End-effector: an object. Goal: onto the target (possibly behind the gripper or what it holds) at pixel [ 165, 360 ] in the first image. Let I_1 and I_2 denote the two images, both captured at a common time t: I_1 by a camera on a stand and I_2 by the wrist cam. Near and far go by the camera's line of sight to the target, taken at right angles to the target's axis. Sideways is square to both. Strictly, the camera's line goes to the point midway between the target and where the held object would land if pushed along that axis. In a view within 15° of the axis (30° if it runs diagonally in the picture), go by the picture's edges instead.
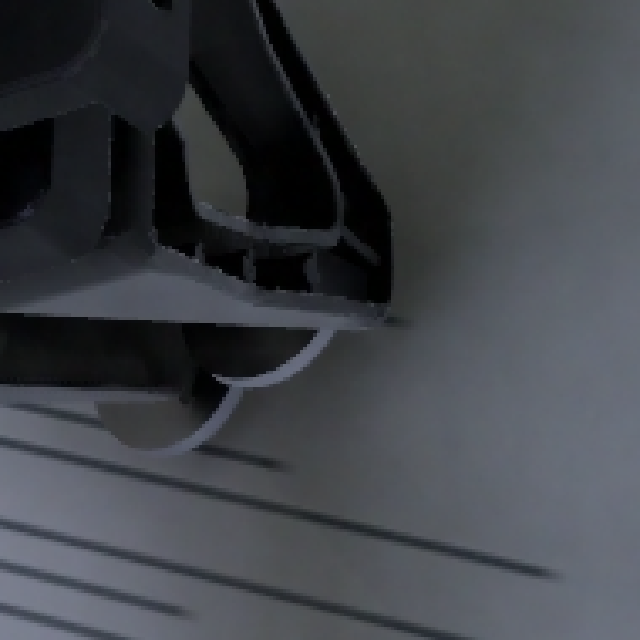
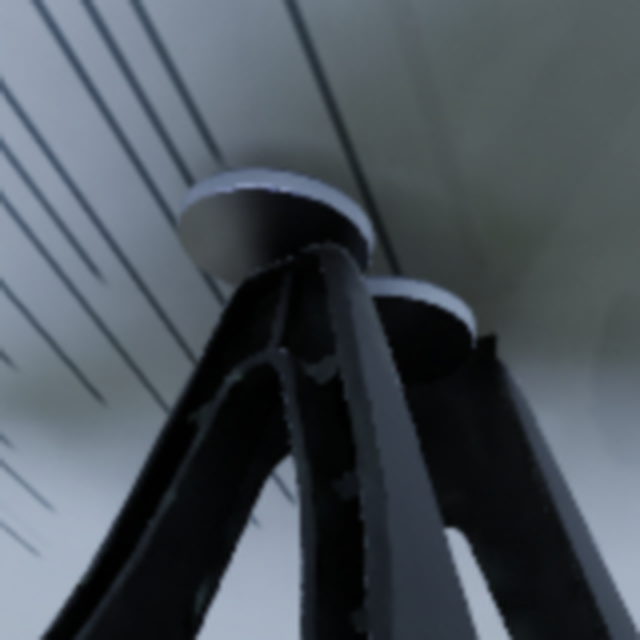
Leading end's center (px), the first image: (276, 303)
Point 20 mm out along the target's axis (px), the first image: (46, 302)
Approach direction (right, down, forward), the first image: [0.62, 0.30, 0.73]
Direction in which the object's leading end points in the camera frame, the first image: [0.57, 0.39, 0.72]
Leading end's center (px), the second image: (380, 319)
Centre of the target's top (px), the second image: (273, 246)
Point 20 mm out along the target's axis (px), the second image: (239, 423)
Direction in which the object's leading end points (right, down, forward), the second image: [0.03, -0.87, 0.49]
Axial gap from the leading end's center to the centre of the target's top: 0.9 mm
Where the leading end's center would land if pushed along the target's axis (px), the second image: (381, 312)
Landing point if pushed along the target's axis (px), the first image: (281, 306)
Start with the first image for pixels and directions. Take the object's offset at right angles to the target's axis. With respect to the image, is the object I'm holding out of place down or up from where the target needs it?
up
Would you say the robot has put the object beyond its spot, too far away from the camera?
No
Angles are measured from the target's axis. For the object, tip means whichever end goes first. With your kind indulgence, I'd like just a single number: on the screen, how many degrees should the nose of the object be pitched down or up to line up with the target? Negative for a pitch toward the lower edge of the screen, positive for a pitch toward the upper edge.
+6.0°
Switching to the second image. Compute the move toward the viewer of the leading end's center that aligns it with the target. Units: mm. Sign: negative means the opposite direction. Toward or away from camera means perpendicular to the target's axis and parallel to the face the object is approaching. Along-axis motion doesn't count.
9.3
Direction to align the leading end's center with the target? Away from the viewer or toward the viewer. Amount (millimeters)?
Toward, 9.3 mm
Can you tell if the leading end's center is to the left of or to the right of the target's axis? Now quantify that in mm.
Right, 12.2 mm
